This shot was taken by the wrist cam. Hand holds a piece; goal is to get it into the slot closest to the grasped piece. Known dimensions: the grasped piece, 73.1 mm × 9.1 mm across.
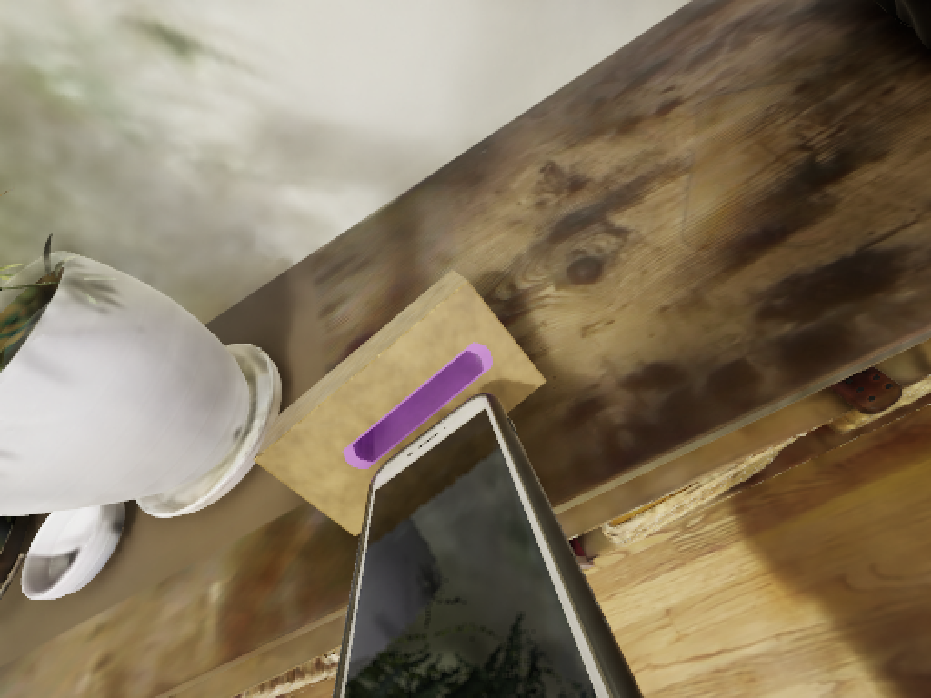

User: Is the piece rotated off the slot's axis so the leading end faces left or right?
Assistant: Right
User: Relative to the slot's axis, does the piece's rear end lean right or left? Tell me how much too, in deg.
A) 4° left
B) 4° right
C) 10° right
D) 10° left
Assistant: A
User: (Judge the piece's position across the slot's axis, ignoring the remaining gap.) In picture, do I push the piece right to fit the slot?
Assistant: No
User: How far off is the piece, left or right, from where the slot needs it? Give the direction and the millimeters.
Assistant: 4.1 mm right
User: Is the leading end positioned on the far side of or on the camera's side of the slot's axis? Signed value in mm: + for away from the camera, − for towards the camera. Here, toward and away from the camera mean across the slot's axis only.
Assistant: 8.5
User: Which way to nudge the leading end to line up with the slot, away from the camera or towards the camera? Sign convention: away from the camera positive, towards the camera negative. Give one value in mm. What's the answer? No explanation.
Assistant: -8.5
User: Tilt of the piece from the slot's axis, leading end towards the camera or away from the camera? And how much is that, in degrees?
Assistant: Away, 1°
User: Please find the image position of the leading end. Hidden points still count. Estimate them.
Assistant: (433, 433)
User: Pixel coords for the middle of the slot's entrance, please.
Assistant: (418, 407)
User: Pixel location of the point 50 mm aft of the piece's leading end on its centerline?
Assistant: (439, 506)
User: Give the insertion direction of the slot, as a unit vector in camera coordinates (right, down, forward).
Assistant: [-0.20, -0.31, 0.93]
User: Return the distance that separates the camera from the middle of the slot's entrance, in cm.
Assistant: 19.5 cm
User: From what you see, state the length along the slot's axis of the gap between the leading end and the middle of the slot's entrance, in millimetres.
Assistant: 13.0 mm
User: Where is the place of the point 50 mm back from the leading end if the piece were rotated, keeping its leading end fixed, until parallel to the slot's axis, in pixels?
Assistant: (451, 506)
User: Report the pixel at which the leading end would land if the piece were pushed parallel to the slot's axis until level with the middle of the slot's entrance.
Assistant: (429, 420)
